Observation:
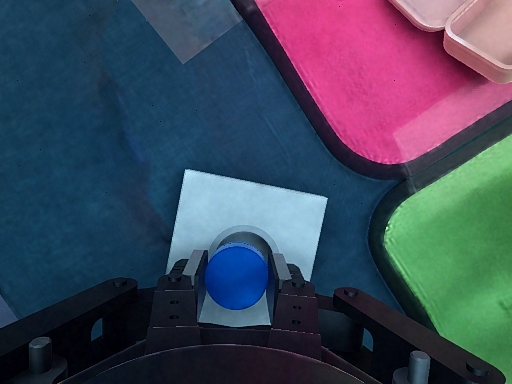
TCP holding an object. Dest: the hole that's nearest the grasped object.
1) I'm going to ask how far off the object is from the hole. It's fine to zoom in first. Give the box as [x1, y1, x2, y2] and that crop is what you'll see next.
[180, 200, 310, 330]
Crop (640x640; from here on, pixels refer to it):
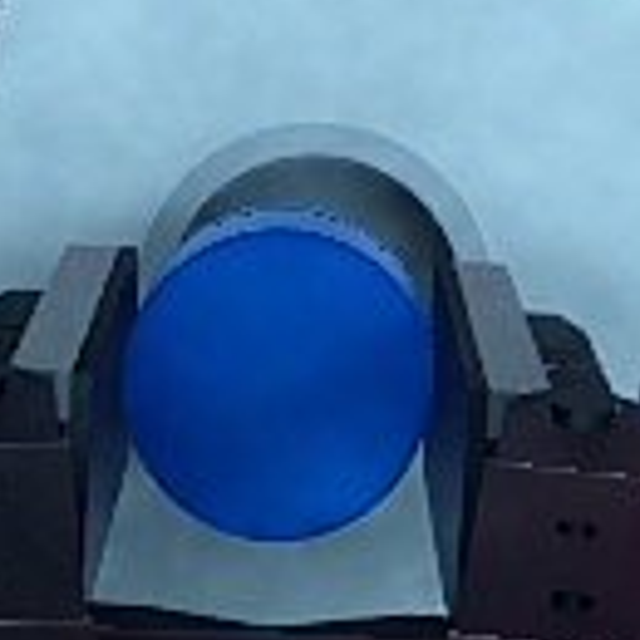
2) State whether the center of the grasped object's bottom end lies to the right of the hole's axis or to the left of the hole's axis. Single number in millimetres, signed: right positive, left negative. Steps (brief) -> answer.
Leading end at [282, 353], hole at [314, 300]
Gap along the axis ≈ 20.5 mm
Pushed straight in, it lands at [287, 301]
Its miss has a component of 27.4 px left
Scale that way ≈ 8.99 px/mm
Offset = 27.4 / 8.99 = 3.0 mm
=> -3.0
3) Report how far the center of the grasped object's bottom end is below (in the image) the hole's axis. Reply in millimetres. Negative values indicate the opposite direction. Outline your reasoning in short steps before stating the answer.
Leading end at [282, 353], hole at [314, 300]
Gap along the axis ≈ 20.5 mm
Pushed straight in, it lands at [287, 301]
Its miss has a component of 0.8 px toward the bottom of the picture
Scale that way ≈ 8.84 px/mm
Offset = 0.8 / 8.84 = 0.1 mm
=> +0.1
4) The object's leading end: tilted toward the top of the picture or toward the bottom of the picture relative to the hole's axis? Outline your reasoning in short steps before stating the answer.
Leading end at [282, 353]
10 mm back along its center line: [281, 373]
If it were straight, that would be at [279, 382]
The difference has a component of 9.2 px toward the top of the picture
At about 10.32 px/mm, that's 9.2 / 10.32 = 0.9 mm
Its tail end leans asin(0.9 / 10) = 5° that way, so its leading end points toward the bottom of the picture
=> down
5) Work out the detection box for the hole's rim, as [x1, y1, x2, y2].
[167, 154, 462, 445]
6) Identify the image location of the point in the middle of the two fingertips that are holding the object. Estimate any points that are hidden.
[281, 374]
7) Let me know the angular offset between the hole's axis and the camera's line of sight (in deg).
14°
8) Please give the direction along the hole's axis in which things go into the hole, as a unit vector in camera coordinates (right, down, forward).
[-0.02, -0.07, 1.00]
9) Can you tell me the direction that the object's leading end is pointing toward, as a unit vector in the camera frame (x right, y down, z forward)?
[-0.04, 0.02, 1.00]
